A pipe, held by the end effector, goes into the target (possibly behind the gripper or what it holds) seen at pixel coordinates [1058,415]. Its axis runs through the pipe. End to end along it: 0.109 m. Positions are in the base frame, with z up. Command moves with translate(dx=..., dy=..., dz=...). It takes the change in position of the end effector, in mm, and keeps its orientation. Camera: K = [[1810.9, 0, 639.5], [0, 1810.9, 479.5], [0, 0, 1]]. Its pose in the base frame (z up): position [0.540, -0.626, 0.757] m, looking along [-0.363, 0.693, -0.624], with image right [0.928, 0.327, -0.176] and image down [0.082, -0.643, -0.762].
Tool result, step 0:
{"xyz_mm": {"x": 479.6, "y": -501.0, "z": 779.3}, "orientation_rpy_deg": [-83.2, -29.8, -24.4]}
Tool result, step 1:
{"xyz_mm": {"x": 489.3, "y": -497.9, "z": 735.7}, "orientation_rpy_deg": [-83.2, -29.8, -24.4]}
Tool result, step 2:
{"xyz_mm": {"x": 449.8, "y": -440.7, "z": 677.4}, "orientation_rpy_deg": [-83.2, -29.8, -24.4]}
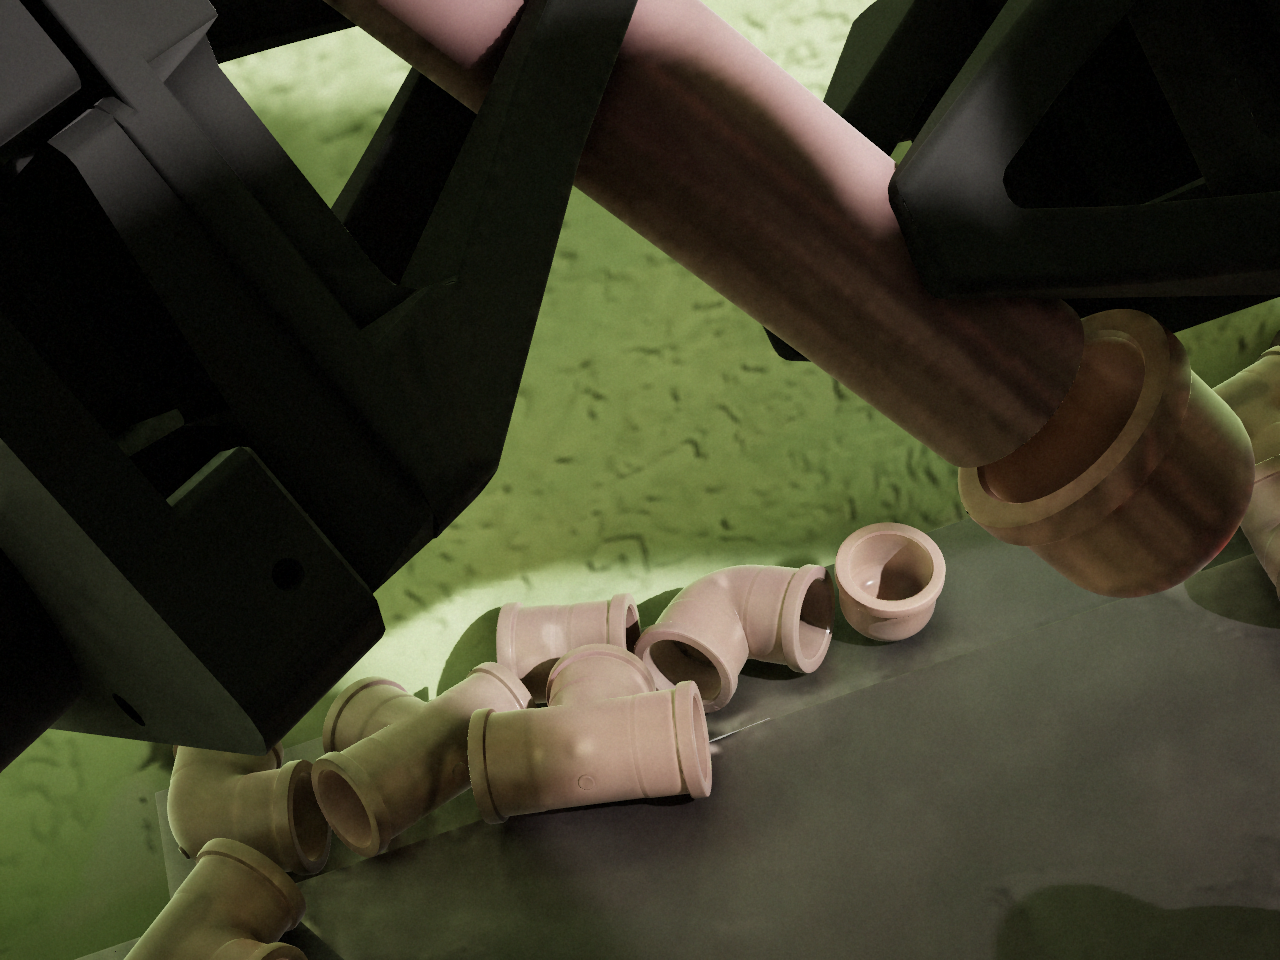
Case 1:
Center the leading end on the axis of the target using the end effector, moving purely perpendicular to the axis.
translate(dx=0.0, dy=1.9, dz=0.4)
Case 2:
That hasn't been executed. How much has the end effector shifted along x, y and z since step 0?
{"x": -29.8, "y": 60.3, "z": -101.9}
